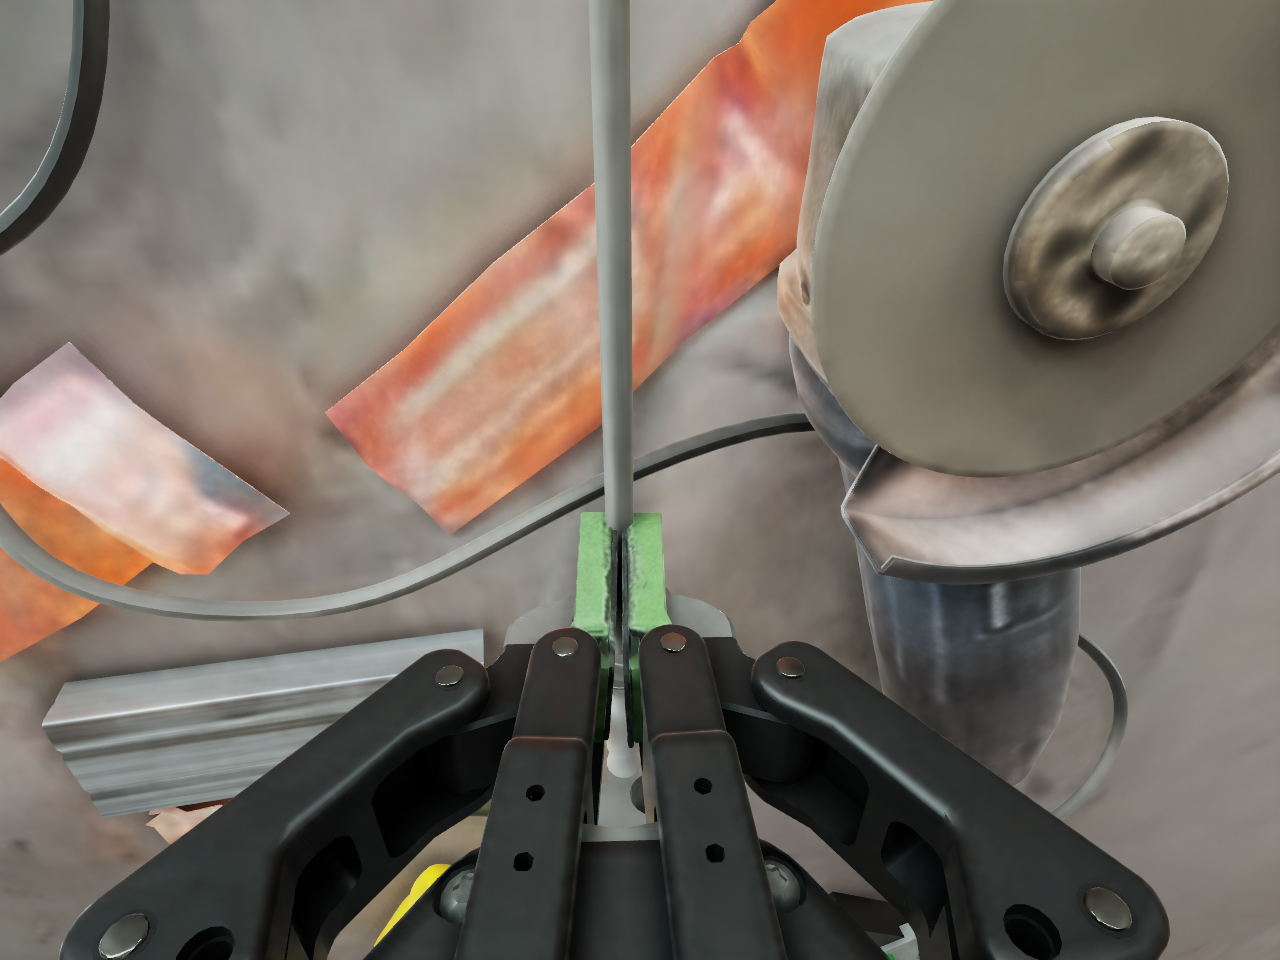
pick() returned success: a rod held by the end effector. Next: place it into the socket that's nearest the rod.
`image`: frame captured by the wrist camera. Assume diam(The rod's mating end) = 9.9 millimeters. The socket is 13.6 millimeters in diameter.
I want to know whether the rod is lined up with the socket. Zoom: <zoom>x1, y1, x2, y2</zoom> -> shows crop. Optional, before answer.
<zoom>490, 650, 720, 880</zoom>
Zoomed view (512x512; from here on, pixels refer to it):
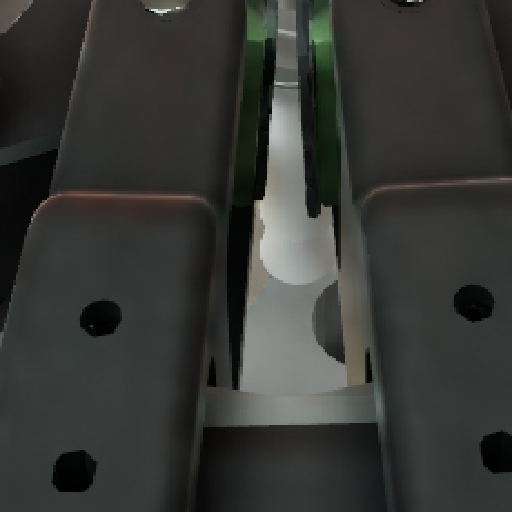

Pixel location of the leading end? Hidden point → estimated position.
(299,259)

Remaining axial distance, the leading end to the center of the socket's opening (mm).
16.3 mm

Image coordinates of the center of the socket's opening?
(362,319)

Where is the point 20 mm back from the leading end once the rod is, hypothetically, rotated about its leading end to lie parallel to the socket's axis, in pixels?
(297,155)

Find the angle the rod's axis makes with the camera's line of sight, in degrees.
36

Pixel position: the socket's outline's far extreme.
(361,274)

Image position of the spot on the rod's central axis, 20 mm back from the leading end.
(297,154)

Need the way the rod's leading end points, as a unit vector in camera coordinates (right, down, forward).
[0.00, 0.85, 0.53]

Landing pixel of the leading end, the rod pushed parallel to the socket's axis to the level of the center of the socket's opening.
(300,335)

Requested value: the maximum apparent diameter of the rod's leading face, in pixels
74

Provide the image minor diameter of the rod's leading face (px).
64

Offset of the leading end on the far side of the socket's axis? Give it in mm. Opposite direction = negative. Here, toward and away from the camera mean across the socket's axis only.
-2.3

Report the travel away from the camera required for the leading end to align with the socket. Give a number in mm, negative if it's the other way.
2.3

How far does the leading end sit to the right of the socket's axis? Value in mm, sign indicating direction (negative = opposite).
-8.3

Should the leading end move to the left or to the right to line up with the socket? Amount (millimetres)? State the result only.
8.3 mm right
